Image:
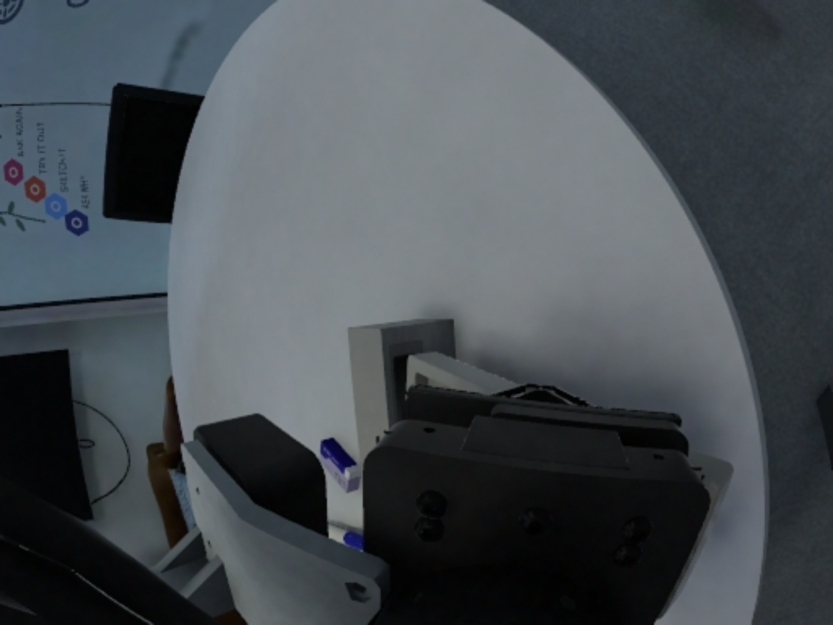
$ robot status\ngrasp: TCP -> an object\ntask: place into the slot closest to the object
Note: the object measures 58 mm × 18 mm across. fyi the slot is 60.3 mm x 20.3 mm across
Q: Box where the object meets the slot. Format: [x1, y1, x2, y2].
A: [270, 130, 760, 620]
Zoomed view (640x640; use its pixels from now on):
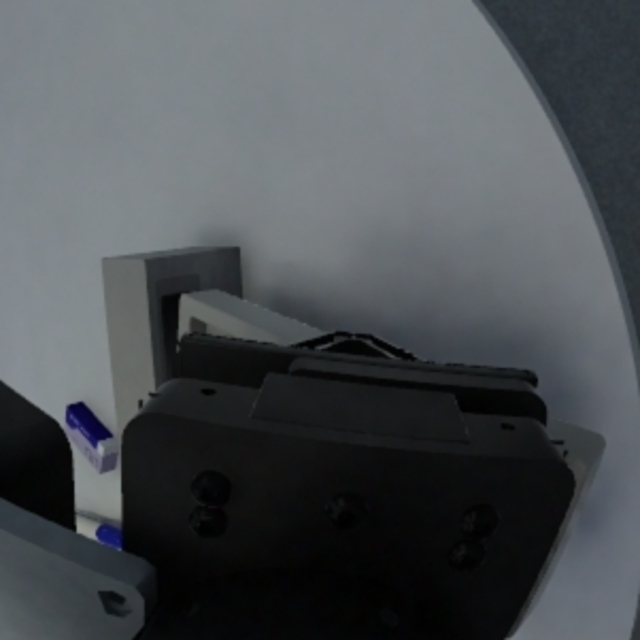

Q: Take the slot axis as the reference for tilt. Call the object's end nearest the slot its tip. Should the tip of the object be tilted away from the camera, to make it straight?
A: No

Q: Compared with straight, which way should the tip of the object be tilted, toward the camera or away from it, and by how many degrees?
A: Toward the camera, 3.3°

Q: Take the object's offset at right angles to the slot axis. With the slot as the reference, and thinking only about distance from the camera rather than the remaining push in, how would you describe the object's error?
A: Closer to the camera than the target

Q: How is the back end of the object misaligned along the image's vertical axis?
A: Tilted down

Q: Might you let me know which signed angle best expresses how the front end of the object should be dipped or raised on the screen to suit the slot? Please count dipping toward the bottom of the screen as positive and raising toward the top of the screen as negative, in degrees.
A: +11.8°

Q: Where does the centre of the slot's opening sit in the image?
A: (183, 360)

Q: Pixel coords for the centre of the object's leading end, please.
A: (193, 356)

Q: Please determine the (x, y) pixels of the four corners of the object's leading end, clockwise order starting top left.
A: (179, 293), (215, 288), (206, 410), (172, 419)

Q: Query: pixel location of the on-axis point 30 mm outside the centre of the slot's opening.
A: (233, 371)

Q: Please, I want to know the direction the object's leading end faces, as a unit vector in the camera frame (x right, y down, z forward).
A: [-0.56, -0.17, 0.81]

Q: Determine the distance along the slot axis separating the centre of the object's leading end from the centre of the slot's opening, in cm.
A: 0.88

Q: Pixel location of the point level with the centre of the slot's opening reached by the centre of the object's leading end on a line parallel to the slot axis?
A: (180, 353)

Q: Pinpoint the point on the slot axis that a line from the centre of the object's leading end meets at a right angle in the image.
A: (197, 363)
